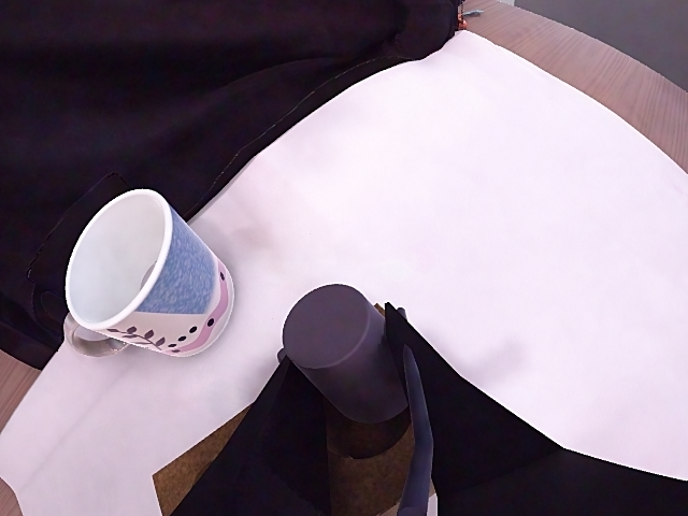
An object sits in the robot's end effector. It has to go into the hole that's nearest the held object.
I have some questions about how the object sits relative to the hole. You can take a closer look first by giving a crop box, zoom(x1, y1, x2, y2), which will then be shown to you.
zoom(240, 260, 490, 510)
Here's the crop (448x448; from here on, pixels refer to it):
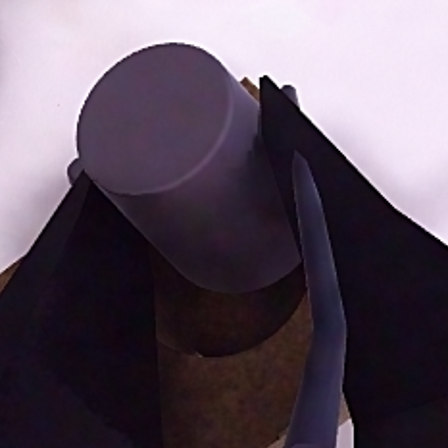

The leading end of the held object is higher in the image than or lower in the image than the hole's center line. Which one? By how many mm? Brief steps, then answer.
Leading end at (238, 209), hole at (216, 262)
Gap along the axis ≈ 3.1 mm
Pushed straight in, it lands at (244, 215)
Its miss has a component of 42.2 px toward the top of the picture
Scale that way ≈ 5.38 px/mm
Offset = 42.2 / 5.38 = 7.8 mm
=> Higher, 7.8 mm

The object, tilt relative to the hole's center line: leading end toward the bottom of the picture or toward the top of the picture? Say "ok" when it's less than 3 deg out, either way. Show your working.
Leading end at (238, 209)
30 mm back along its center line: (165, 130)
If it were straight, that would be at (165, 125)
The difference has a component of 5.3 px toward the bottom of the picture
At about 6.67 px/mm, that's 5.3 / 6.67 = 0.8 mm
Its rear end leans asin(0.8 / 30) = 2° that way, so its leading end points toward the top of the picture
=> ok

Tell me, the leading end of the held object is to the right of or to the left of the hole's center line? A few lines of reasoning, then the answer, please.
Leading end at (238, 209), hole at (216, 262)
Gap along the axis ≈ 3.1 mm
Pushed straight in, it lands at (244, 215)
Its miss has a component of 30.4 px to the right
Scale that way ≈ 5.61 px/mm
Offset = 30.4 / 5.61 = 5.4 mm
=> Right

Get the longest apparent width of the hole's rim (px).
194 px

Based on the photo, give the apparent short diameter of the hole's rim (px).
172 px

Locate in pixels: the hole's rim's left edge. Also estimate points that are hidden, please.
(128, 272)

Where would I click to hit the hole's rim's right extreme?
(312, 246)

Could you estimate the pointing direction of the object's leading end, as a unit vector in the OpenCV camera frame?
[0.38, 0.61, 0.69]

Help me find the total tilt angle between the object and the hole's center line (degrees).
2 deg
